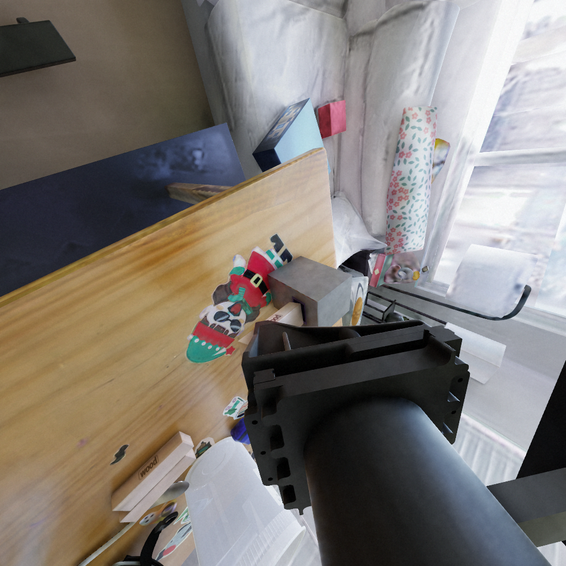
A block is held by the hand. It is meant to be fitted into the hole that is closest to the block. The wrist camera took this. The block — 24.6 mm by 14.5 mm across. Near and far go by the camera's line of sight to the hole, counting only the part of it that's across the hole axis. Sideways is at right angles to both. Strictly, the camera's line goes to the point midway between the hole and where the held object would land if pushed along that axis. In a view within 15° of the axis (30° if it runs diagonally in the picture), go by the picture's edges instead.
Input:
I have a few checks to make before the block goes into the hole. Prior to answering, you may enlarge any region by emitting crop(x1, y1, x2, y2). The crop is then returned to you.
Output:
crop(260, 270, 360, 370)
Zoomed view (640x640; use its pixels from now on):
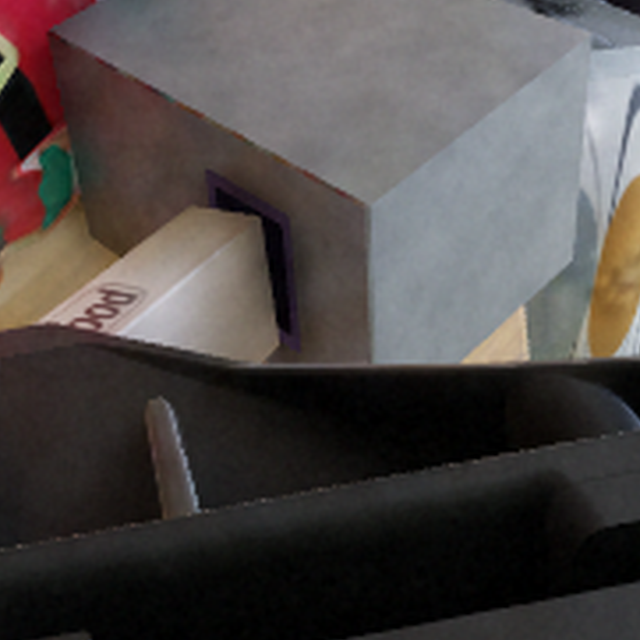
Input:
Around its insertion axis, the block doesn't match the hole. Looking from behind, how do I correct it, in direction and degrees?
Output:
Clockwise by 12°
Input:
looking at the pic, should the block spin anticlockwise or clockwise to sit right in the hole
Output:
clockwise
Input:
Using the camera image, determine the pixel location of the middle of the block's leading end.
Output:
(235, 274)
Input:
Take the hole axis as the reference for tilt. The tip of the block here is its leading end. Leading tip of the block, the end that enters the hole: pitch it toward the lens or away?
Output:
Toward the lens
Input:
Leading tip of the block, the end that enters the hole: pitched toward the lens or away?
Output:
Away
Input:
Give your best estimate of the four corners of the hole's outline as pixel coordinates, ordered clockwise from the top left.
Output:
(214, 185), (282, 225), (292, 337), (228, 294)
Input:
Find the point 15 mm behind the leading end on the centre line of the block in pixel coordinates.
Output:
(186, 318)
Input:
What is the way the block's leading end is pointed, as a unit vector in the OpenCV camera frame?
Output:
[0.58, -0.35, 0.73]
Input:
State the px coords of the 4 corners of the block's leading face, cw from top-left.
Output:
(189, 203), (262, 214), (281, 346), (210, 330)
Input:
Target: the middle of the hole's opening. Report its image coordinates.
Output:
(253, 261)
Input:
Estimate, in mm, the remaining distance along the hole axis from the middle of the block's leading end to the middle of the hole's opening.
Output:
5.3 mm
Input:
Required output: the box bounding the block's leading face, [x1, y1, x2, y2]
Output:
[189, 203, 281, 346]
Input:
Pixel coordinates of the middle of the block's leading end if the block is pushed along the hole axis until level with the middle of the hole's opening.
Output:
(257, 258)
